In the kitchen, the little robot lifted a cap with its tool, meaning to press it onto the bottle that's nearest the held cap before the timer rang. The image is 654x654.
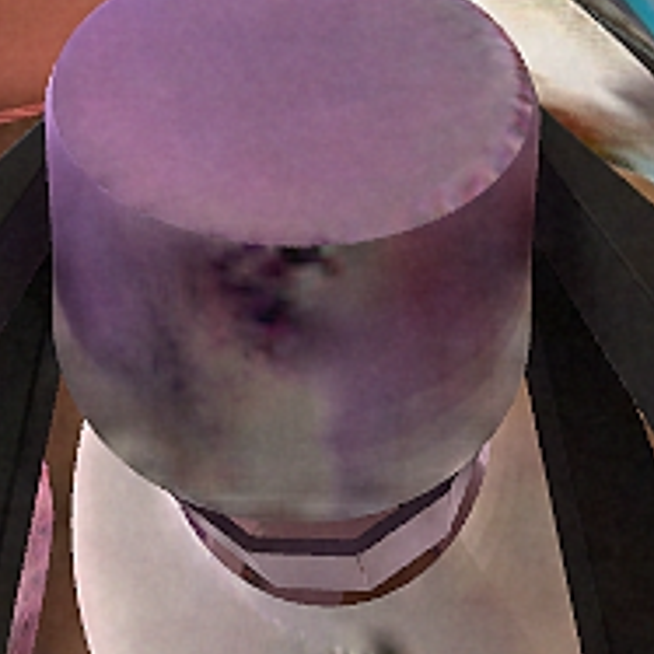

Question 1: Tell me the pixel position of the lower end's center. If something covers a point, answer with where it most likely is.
(289, 283)
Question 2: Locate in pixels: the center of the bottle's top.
(303, 329)
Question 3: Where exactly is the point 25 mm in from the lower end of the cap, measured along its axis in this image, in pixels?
(289, 84)
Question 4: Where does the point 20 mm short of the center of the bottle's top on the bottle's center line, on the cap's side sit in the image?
(284, 265)
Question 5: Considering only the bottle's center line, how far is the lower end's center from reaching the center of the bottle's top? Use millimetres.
15 mm
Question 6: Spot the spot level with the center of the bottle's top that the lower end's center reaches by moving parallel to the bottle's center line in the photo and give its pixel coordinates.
(302, 329)
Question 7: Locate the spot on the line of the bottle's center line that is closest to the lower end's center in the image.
(290, 283)
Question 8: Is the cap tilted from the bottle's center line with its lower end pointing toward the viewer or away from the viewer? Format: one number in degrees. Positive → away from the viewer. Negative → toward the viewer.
-22
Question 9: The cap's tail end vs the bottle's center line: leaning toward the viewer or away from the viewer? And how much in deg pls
away, 22 degrees
